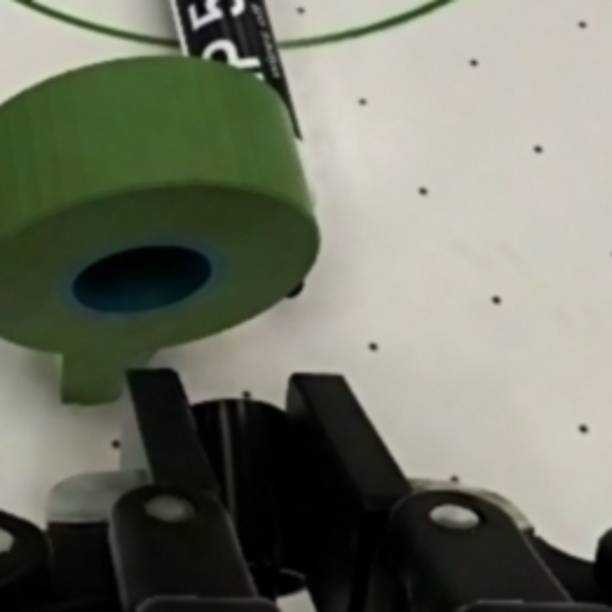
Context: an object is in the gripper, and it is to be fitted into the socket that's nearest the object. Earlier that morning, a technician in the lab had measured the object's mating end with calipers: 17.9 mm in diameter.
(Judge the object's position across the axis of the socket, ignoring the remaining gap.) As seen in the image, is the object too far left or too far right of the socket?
Too far right

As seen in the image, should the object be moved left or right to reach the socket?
Left

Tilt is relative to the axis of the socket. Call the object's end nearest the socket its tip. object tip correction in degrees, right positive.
-7

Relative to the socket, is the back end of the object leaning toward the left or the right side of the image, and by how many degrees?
Toward the left side, 7 degrees

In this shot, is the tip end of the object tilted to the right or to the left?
It's tilted to the right.

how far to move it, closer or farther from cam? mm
closer, 2.6 mm

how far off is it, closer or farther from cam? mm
farther, 2.6 mm
